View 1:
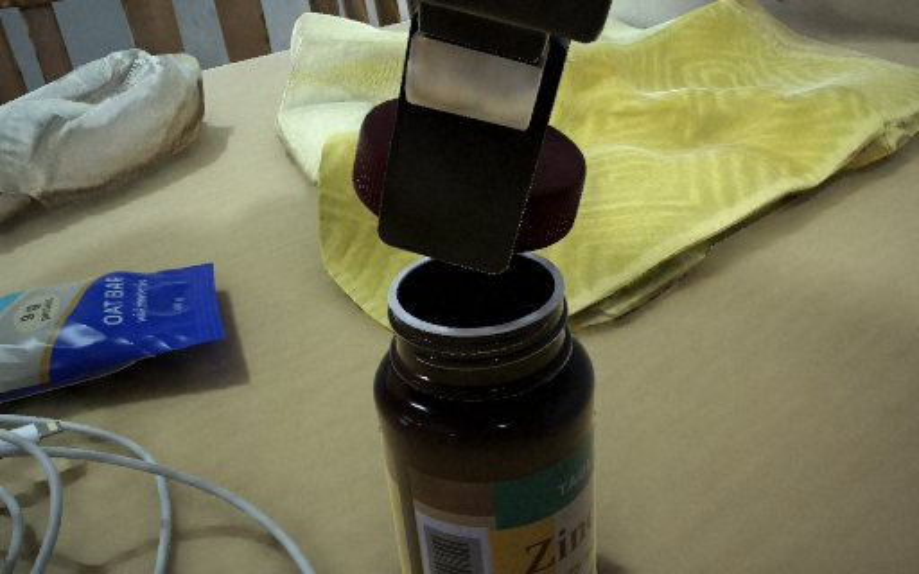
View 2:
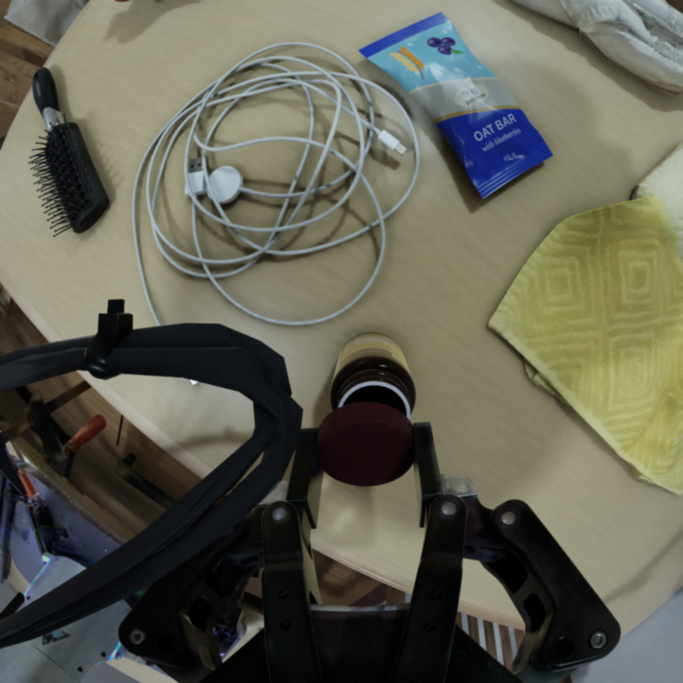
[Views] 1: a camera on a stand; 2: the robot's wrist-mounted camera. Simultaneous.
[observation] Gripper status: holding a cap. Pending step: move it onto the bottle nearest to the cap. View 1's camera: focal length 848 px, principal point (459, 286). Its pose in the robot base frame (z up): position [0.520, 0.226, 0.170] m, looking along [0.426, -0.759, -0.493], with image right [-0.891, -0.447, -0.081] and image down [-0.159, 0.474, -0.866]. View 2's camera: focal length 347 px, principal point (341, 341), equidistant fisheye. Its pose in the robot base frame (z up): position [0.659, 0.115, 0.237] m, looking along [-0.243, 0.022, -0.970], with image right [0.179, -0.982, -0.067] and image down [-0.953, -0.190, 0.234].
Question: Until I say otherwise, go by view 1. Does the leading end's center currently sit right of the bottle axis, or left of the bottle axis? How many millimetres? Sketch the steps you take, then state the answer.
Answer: Leading end at (464, 193), bottle at (475, 285)
Gap along the axis ≈ 21.5 mm
Pushed straight on, it lands at (473, 294)
Its miss has a component of 3.4 px left
Scale that way ≈ 5.08 px/mm
Offset = 3.4 / 5.08 = 0.7 mm
Final answer: left, 0.7 mm

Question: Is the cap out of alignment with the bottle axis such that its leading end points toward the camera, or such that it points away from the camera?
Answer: away

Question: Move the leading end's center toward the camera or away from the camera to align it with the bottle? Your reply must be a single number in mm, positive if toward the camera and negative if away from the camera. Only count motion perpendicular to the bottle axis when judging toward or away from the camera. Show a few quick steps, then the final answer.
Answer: View 1: leading end at (464, 193), bottle at (475, 285)
View 2: leading end at (365, 438), bottle at (373, 416)
Let g be the gap along the axis, d the offset away from view 1's camera, and s the offset to the right in view 1
s ≈ -0.7 mm
In view 1 it looks 16.9 mm out along the axis: 0.87 g + 0.49 d = 16.9
In view 2 it looks -3.7 mm across the axis (right is positive): 0.97 d + 0.24 s = -3.7
Solving: g = 21.5 mm, d = -3.6 mm
Final answer: -3.6

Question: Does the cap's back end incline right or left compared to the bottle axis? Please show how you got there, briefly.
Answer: Leading end at (464, 193)
10 mm back along its center line: (475, 143)
If it were straight, that would be at (460, 141)
The difference has a component of 15.0 px right
At about 5.67 px/mm, that's 15.0 / 5.67 = 2.6 mm
Its back end leans asin(2.6 / 10) = 15° that way, so its leading end points left
Final answer: right

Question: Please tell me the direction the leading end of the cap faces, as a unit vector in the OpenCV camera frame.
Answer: [-0.19, 0.82, 0.55]

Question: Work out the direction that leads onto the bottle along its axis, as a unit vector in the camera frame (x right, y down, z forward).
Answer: [0.08, 0.87, 0.49]

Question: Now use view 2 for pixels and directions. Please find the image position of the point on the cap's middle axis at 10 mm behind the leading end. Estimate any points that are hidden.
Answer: (365, 456)

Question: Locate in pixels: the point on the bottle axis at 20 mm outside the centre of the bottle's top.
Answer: (374, 436)

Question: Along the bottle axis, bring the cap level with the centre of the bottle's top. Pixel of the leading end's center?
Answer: (366, 416)

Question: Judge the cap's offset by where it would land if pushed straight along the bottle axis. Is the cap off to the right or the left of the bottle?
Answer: It's off to the left.

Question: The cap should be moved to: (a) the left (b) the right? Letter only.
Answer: b
